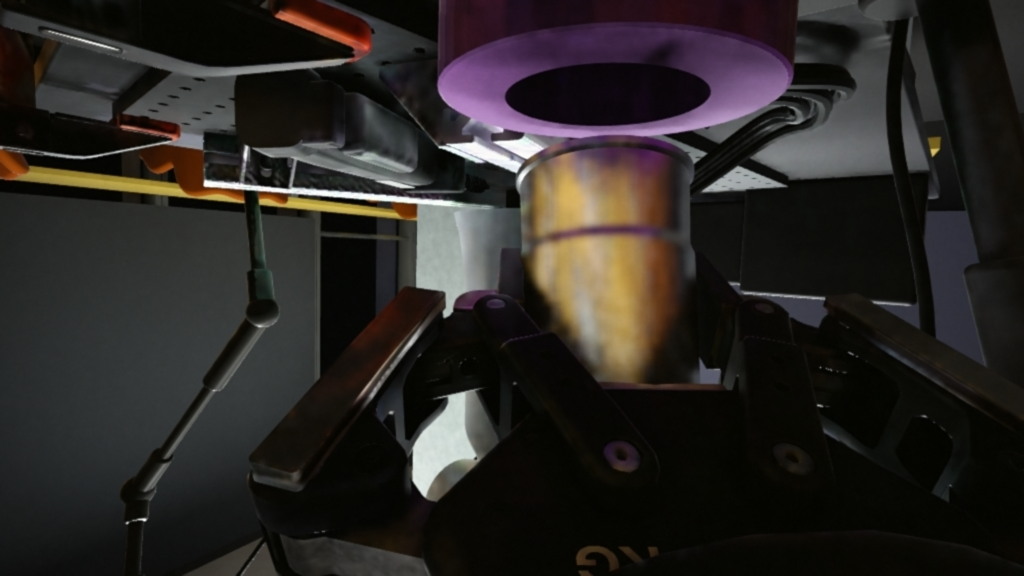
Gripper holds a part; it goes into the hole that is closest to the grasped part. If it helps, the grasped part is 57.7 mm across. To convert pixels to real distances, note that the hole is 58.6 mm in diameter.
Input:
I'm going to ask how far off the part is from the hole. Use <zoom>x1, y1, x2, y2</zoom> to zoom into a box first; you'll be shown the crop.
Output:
<zoom>300, 0, 750, 450</zoom>
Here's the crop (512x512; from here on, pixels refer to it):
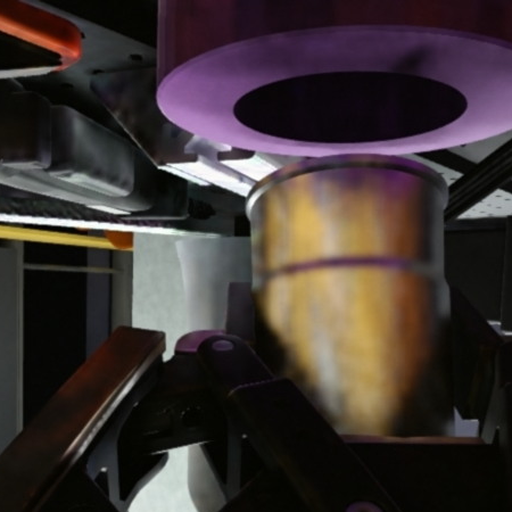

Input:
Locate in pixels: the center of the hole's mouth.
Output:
(345, 114)

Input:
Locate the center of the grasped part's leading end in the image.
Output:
(343, 204)

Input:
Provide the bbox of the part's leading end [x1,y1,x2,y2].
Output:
[245, 153, 448, 240]

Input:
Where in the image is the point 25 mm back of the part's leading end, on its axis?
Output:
(345, 286)

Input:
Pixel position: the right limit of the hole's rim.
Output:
(465, 112)

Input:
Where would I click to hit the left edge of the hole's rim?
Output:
(234, 116)

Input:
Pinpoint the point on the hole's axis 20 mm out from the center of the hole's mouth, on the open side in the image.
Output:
(342, 192)

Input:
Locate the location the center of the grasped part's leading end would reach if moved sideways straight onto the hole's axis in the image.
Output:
(342, 193)

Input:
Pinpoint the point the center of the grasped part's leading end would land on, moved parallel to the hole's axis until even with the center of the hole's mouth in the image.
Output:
(346, 133)

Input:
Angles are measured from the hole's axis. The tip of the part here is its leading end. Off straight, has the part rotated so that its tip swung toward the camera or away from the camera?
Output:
Away from the camera

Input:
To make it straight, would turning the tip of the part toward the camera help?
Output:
Yes

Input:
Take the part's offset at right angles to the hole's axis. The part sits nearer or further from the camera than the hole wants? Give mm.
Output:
Further, 18 mm.

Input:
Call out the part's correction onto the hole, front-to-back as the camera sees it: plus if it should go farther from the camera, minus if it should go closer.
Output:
-18 mm

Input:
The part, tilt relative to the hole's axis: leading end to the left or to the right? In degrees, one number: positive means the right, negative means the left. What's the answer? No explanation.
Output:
-3

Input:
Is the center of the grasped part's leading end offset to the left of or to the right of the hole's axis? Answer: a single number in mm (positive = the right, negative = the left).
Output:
0

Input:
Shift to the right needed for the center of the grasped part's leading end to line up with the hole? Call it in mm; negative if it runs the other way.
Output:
0

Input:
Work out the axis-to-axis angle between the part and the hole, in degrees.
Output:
17
